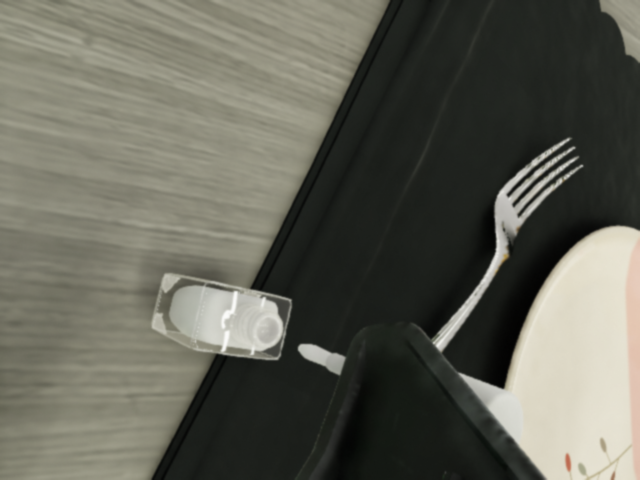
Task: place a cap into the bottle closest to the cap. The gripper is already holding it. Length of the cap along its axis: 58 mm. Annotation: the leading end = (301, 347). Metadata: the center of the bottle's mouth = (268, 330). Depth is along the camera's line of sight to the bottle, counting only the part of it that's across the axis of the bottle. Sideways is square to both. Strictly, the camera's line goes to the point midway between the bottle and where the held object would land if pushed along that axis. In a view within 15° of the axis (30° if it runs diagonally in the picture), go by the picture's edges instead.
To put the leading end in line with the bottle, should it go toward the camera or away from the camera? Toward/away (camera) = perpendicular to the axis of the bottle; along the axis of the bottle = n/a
Away

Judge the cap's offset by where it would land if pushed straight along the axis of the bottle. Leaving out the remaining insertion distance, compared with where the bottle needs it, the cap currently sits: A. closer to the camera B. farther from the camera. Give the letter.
A

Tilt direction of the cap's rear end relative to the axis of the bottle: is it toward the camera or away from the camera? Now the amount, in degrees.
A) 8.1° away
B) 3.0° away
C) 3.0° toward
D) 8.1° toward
B

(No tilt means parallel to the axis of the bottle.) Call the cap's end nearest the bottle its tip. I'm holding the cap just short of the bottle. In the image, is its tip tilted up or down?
Up

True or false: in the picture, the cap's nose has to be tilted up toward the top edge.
False

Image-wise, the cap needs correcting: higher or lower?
Higher

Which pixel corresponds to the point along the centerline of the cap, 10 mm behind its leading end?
(327, 359)

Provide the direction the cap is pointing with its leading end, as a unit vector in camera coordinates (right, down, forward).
[-0.62, -0.13, 0.77]

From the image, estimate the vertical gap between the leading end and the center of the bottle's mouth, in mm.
21.1 mm

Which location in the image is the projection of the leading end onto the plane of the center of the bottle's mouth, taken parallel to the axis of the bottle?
(257, 332)

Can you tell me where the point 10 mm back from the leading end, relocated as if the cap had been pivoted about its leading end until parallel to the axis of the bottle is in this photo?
(326, 356)

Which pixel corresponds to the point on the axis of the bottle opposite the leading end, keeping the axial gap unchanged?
(313, 344)
